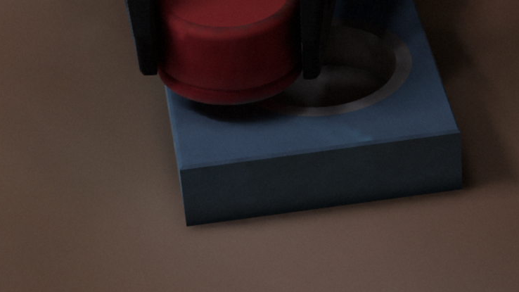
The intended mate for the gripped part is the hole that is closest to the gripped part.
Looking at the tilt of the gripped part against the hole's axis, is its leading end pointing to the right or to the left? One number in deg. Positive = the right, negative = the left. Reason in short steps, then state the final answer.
Leading end at [230, 64]
10 mm back along its center line: [228, 25]
If it were straight, that would be at [226, 24]
The difference has a component of 1.9 px to the right
At about 4.63 px/mm, that's 1.9 / 4.63 = 0.4 mm
Its top leans asin(0.4 / 10) = 2° that way, so its leading end points to the left
=> -2
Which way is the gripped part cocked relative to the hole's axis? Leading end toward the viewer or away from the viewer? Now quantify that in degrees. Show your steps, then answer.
Leading end at [230, 64]
10 mm back along its center line: [228, 25]
If it were straight, that would be at [226, 24]
The difference has a component of 0.5 px toward the viewer
At about 2.4 px/mm, that's 0.5 / 2.4 = 0.2 mm
Its top leans asin(0.2 / 10) = 1° that way, so its leading end points away from the viewer
=> away, 1°
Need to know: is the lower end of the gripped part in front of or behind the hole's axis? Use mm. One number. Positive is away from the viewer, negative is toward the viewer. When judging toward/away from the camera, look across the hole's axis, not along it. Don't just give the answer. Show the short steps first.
Leading end at [230, 64], hole at [320, 65]
Gap along the axis ≈ 5.6 mm
Pushed straight in, it lands at [232, 85]
Its miss has a component of 12.5 px toward the viewer
Scale that way ≈ 2.43 px/mm
Offset = 12.5 / 2.43 = 5.1 mm
=> -5.1
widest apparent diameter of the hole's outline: 152 px
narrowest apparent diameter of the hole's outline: 81 px
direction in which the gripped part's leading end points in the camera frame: [0.03, 0.80, 0.60]
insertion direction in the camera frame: [0.07, 0.81, 0.58]
